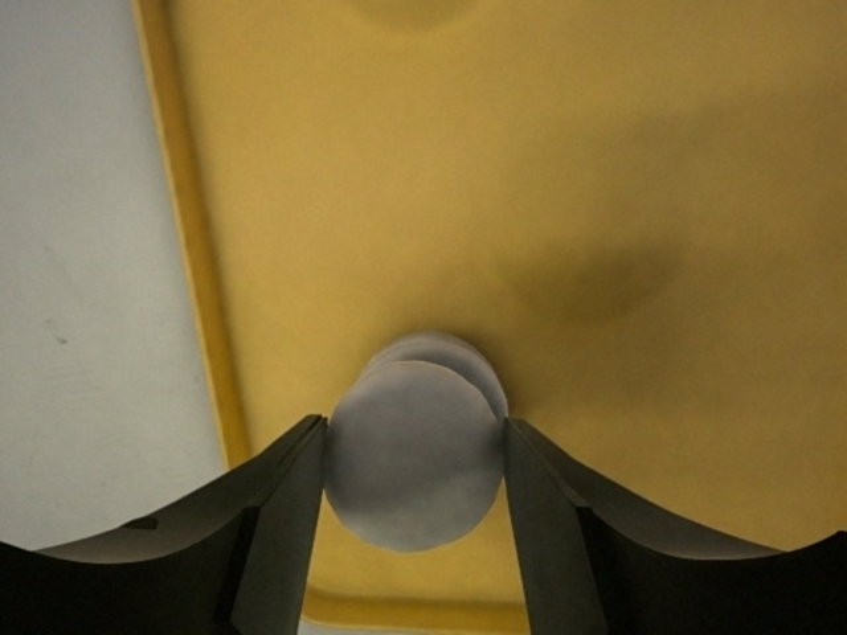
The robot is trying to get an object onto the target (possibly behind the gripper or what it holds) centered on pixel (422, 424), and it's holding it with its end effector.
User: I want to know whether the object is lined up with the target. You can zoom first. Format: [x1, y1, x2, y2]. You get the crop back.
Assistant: [180, 210, 540, 570]
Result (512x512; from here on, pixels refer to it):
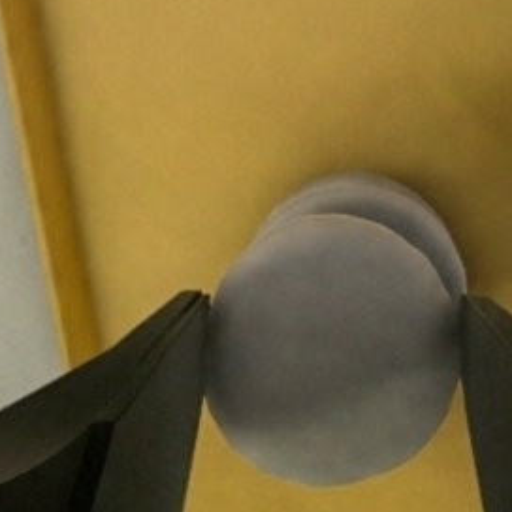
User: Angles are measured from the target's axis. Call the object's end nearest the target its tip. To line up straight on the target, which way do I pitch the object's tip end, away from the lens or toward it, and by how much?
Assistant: Toward the lens, 16°
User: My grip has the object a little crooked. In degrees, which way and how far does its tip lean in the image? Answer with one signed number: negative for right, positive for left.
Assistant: 8°
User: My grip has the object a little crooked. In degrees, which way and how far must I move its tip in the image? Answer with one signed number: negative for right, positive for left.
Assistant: -8°
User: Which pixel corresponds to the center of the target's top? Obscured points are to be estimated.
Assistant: [344, 304]
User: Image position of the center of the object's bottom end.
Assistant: [330, 345]
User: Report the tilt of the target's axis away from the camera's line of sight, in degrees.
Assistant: 27 deg
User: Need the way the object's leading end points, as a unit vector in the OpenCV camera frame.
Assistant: [-0.06, -0.03, 1.00]
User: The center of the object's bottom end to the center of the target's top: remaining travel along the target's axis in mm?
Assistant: 20 mm
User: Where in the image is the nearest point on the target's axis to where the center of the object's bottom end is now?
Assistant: [329, 346]
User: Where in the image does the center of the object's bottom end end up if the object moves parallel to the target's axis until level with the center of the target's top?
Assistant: [345, 303]
